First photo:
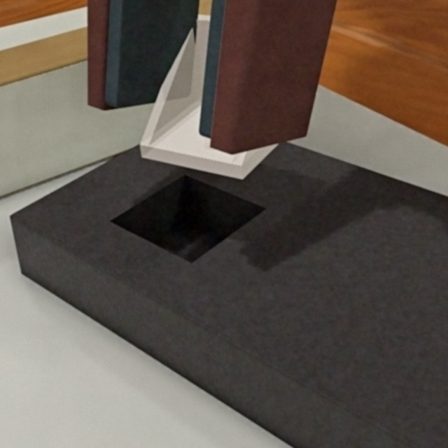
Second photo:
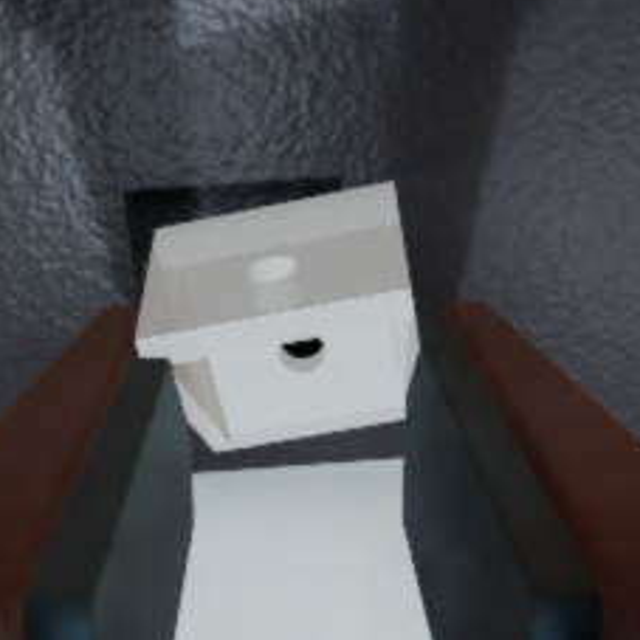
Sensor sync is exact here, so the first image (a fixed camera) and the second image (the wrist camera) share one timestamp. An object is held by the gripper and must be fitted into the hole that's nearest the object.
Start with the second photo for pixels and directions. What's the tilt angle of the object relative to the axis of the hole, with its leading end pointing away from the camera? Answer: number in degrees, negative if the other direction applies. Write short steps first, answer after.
If it were straight, the object would be seen about 26° from end-on
It's seen about 28° from end-on
Its back end leans 28 - 26 = 2° away from the camera, so its leading end points toward the camera
So: -2

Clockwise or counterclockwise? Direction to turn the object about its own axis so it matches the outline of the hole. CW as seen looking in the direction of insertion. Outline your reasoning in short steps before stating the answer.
Across its leading end, its midline runs from [187, 340] to [411, 297]
Matched to the hole, that would run from [184, 324] to [412, 314]
So it's rolled about 9° counterclockwise
So: clockwise

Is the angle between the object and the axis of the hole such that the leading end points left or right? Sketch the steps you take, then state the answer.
Leading end at [297, 319]
10 mm back along its center line: [298, 375]
If it were straight, that would be at [305, 371]
The difference has a component of 6.7 px left
At about 11.64 px/mm, that's 6.7 / 11.64 = 0.6 mm
Its back end leans asin(0.6 / 10) = 3° that way, so its leading end points right
So: right

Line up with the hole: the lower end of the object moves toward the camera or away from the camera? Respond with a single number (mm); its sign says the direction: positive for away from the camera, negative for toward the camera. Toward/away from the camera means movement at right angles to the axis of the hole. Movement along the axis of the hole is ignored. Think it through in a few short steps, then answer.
The second photo: leading end at [297, 319], hole at [240, 291]
The first photo: leading end at [221, 140], hole at [187, 214]
Let g be the gap along the axis, d the offset away from the second photo's camera, and s the offset to the right in the second photo
s ≈ 5.3 mm
In the second photo it looks 2.7 mm out along the axis: 0.42 g + 0.91 d - 0.04 s = 2.7
In the first photo it looks 13.6 mm out along the axis: 0.83 g - 0.42 d - 0.37 s = 13.6
Solving: g = 16.5 mm, d = -4.4 mm
So: 4.4

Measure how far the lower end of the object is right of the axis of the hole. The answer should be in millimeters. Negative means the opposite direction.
5.3
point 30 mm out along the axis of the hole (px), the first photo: [181, 74]
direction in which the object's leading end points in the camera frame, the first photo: [0.14, 0.84, 0.52]
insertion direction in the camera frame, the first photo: [0.07, 0.84, 0.54]
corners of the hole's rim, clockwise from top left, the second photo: [122, 190], [341, 175], [346, 380], [150, 394]
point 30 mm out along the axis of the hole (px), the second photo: [249, 442]
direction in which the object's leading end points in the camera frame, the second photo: [0.00, -0.67, 0.74]
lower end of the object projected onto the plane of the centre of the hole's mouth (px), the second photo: [288, 246]
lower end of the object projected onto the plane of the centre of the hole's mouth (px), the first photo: [222, 214]
